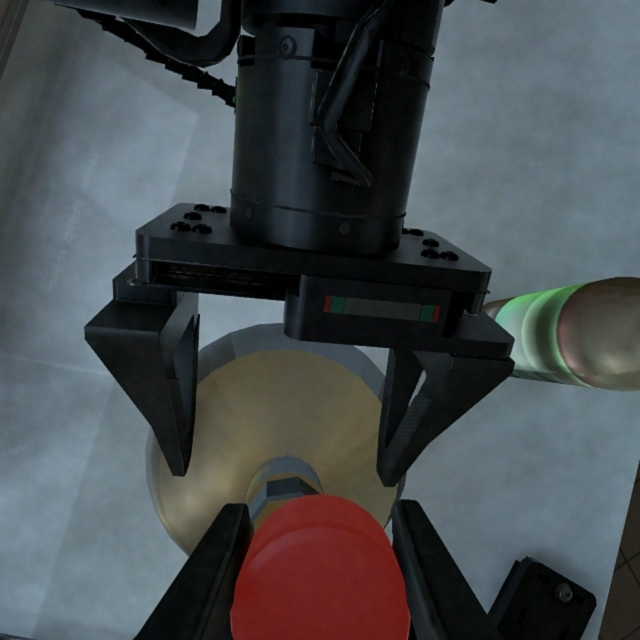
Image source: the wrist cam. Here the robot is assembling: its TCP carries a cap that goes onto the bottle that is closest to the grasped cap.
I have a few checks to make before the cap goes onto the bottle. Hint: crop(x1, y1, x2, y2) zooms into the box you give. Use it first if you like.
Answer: crop(150, 340, 450, 640)
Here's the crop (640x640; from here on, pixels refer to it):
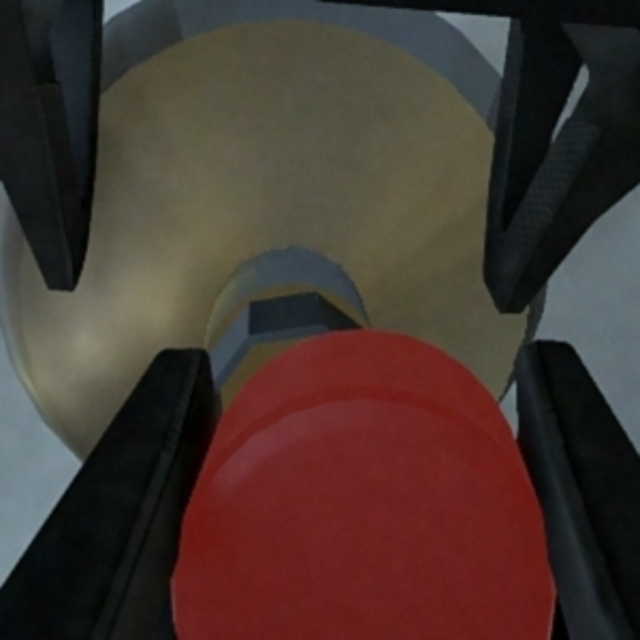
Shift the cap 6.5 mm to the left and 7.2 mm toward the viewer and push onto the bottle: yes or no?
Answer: No. That move goes the wrong way. Tilt the cap's tail end 6° to the right and 2° away from the viewer, pivoting on its leading end. Move the cap 6.5 mm to the left and 7.2 mm away from the viewer. Then slide it straight on.
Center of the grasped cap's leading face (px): [363, 485]
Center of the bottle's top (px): [296, 420]
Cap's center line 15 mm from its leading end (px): [363, 564]
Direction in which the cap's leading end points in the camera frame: [0.00, 0.08, 1.00]
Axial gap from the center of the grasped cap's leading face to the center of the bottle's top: 36.8 mm
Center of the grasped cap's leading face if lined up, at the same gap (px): [311, 572]
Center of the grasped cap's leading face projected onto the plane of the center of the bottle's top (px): [334, 358]
